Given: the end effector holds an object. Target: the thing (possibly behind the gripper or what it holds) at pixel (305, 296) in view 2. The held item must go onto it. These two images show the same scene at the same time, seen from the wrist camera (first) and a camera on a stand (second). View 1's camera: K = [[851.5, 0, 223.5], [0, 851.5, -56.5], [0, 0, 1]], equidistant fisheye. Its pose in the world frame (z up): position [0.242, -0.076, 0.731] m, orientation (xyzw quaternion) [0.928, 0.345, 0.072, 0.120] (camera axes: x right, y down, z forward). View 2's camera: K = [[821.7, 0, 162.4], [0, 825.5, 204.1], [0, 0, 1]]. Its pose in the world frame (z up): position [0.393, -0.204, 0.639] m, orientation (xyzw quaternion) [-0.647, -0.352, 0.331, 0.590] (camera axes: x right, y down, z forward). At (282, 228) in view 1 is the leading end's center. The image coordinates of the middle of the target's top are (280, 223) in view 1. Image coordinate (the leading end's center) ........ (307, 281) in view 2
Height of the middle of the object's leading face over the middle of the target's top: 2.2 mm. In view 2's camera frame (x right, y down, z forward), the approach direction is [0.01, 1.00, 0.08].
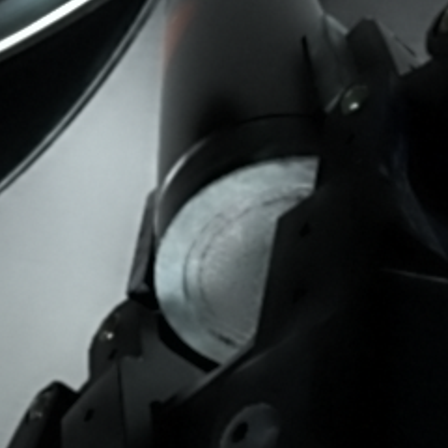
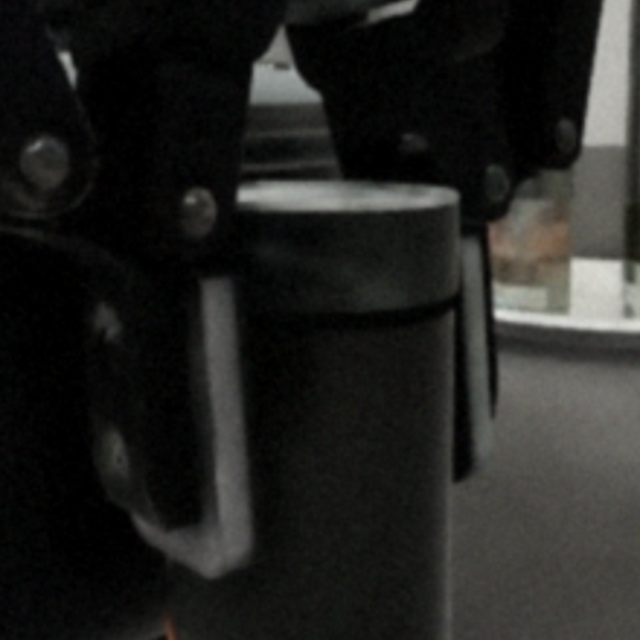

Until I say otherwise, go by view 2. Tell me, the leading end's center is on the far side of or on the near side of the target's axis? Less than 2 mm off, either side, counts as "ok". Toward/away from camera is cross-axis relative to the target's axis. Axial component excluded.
ok
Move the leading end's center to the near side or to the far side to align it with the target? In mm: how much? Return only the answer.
0.5 mm to the near side
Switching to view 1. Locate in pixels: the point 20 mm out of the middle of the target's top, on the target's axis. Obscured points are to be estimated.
(295, 300)
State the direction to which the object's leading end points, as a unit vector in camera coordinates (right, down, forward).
[-0.05, -0.27, 0.96]
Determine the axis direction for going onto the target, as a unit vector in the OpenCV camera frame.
[-0.05, -0.27, 0.96]
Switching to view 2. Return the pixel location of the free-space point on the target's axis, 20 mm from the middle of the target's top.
(305, 155)
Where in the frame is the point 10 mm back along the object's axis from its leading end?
(307, 210)
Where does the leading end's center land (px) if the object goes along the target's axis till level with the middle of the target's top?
(306, 296)
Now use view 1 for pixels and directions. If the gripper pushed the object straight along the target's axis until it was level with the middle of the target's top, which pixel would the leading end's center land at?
(281, 221)
